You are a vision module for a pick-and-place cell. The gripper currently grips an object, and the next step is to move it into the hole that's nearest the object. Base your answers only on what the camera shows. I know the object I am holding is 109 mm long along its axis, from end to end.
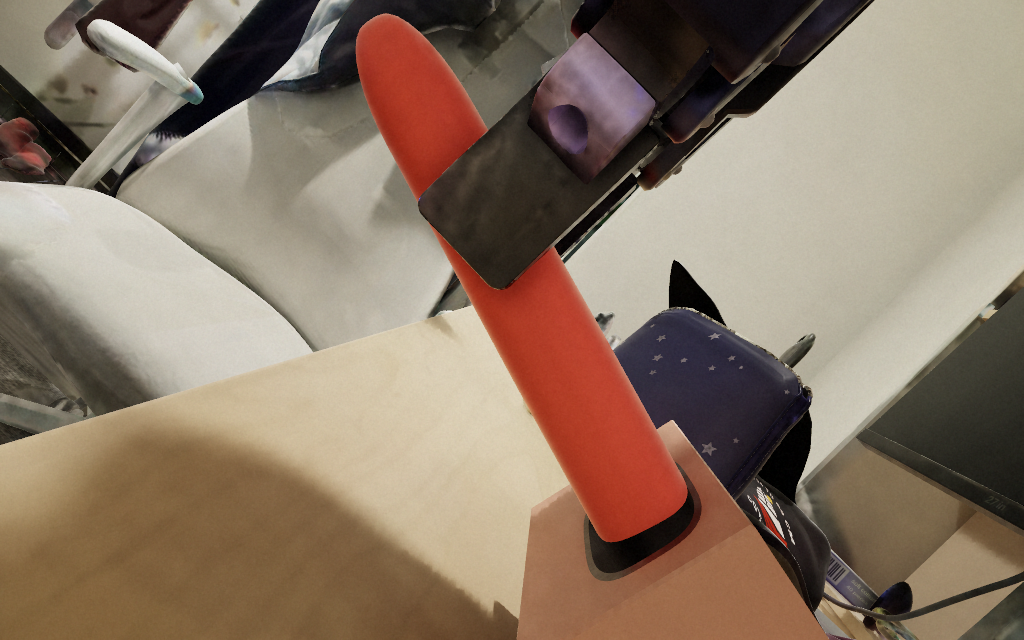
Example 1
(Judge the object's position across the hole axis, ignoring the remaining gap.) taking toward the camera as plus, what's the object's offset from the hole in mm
-1.1 mm

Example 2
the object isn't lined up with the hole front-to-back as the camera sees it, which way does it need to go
forward, toward the camera

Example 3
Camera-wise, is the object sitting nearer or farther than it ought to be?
farther

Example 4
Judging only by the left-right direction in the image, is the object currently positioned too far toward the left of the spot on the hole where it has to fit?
No

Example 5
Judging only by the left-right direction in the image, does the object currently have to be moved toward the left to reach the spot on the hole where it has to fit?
Yes

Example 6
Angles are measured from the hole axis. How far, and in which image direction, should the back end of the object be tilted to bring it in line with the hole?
5° to the left

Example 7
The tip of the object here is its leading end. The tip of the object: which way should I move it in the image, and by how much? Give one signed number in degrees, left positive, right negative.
-5°
